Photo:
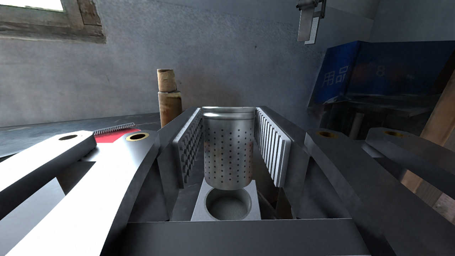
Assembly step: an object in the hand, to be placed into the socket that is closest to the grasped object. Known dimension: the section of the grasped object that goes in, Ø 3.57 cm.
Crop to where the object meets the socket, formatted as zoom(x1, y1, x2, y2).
zoom(150, 36, 370, 256)
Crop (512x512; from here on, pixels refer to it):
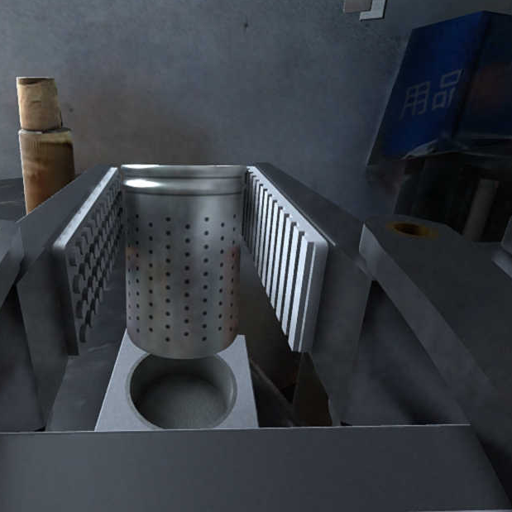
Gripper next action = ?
Swing the object's tail end 14° towards the camera, pivoting on its leading end. Shift the object 13.2 mm away from the camera. Then push it straight in.
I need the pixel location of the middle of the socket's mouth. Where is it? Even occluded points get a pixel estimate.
[181, 382]
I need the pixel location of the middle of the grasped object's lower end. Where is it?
[182, 331]
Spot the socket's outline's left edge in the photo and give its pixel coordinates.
[130, 381]
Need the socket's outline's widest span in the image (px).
103 px
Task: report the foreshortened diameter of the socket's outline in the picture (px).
86 px
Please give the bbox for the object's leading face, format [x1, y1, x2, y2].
[127, 309, 236, 362]
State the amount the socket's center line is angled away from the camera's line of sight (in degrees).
42°
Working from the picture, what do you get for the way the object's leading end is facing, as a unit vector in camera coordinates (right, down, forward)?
[-0.01, 0.99, 0.14]
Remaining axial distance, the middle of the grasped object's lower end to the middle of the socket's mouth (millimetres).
37.0 mm
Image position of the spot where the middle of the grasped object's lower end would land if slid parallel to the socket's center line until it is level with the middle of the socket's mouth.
[180, 412]
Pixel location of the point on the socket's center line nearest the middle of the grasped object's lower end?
[182, 306]
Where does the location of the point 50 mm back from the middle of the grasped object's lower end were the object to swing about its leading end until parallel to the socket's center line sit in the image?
[185, 184]
